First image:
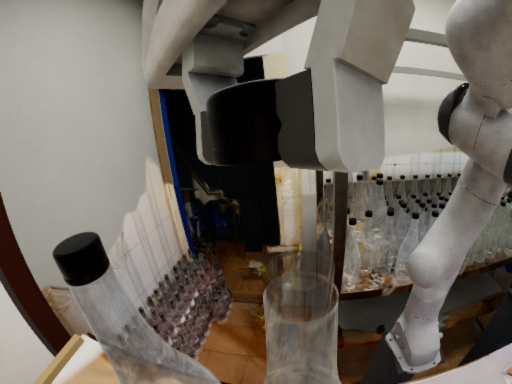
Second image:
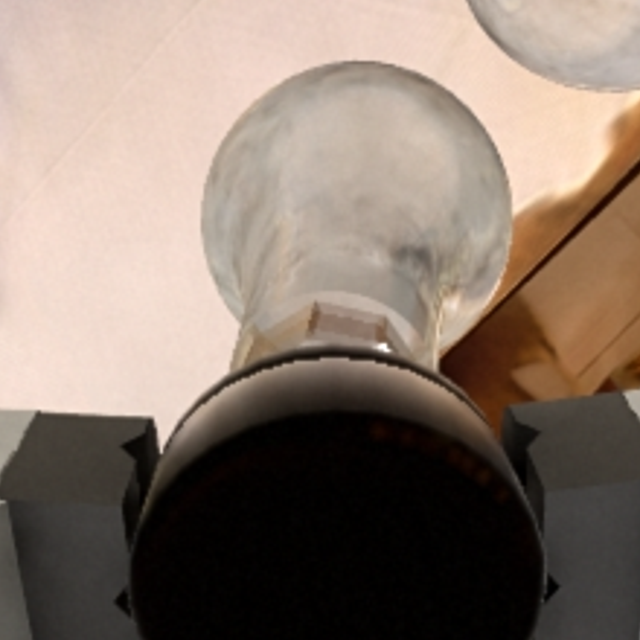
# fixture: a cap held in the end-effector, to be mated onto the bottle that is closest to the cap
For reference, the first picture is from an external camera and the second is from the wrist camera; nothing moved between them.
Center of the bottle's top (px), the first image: [300, 267]
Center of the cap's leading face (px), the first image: [270, 155]
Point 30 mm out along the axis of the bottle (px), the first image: [296, 181]
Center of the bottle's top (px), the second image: [326, 422]
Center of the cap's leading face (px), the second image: [332, 505]
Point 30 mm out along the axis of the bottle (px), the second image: [307, 528]
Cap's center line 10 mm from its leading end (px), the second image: [335, 559]
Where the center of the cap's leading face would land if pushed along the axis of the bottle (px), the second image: [350, 373]
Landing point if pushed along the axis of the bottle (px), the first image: [280, 272]

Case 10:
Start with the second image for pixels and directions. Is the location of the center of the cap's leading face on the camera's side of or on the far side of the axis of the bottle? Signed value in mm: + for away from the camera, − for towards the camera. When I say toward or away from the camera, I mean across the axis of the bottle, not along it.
-7

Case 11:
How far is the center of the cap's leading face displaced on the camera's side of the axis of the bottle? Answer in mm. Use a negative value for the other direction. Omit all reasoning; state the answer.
7

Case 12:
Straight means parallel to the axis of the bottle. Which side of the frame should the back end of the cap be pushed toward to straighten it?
Left

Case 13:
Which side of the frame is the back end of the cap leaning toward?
Right
